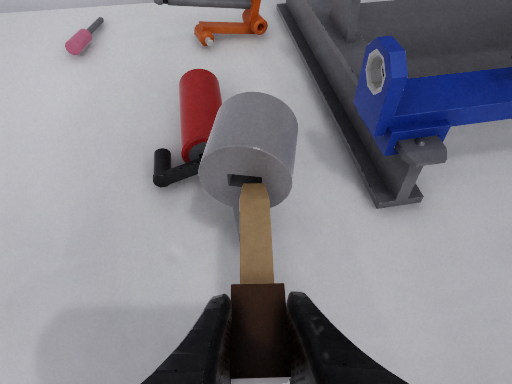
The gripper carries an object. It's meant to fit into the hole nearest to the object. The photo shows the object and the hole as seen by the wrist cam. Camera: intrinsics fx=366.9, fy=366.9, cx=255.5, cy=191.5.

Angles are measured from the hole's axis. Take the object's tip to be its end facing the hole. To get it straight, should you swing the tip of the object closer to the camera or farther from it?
farther
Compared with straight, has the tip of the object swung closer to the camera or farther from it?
closer
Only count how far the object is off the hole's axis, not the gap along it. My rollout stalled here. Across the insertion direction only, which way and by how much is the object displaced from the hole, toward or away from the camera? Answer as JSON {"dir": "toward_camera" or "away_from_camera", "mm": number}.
{"dir": "toward_camera", "mm": 1}
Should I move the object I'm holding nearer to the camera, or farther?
I should move it farther.
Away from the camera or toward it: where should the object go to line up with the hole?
Away from it
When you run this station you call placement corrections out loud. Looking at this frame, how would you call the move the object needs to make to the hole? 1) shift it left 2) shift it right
1
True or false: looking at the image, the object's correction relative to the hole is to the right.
False
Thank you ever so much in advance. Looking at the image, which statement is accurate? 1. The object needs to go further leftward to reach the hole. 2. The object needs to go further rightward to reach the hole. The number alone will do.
1
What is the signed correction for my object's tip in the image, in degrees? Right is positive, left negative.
11°
